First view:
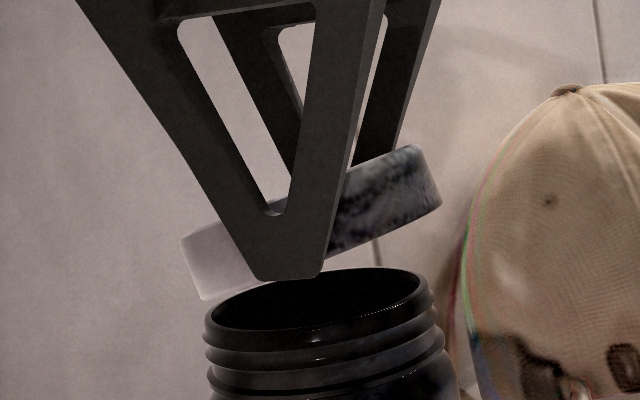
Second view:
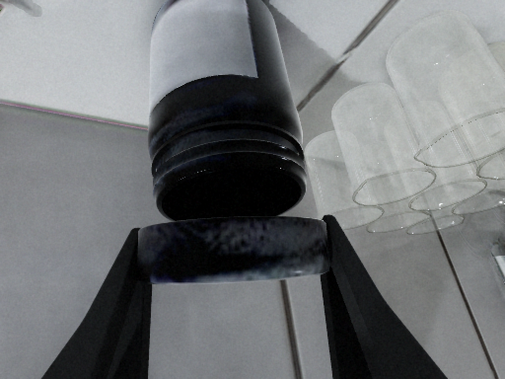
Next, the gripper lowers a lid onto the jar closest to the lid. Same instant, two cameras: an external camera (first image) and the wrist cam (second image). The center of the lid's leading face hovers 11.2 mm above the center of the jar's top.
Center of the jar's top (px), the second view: [233, 203]
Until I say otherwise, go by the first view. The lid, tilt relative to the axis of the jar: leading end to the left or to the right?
Right
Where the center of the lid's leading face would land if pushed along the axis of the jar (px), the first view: [330, 294]
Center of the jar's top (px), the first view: [315, 296]
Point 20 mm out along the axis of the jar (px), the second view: [238, 254]
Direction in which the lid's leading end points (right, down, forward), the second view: [-0.05, -0.98, 0.21]
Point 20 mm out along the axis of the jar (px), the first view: [301, 219]
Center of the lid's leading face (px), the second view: [233, 228]
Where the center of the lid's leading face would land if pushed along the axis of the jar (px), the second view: [230, 200]
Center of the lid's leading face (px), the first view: [322, 251]
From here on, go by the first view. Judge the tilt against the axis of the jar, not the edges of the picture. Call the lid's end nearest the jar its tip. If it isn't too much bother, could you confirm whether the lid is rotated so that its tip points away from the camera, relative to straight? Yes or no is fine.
No
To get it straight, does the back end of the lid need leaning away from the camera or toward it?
Toward the camera
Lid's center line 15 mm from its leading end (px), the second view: [235, 270]
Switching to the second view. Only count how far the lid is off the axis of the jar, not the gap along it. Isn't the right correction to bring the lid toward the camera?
No
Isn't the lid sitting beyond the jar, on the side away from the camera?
No
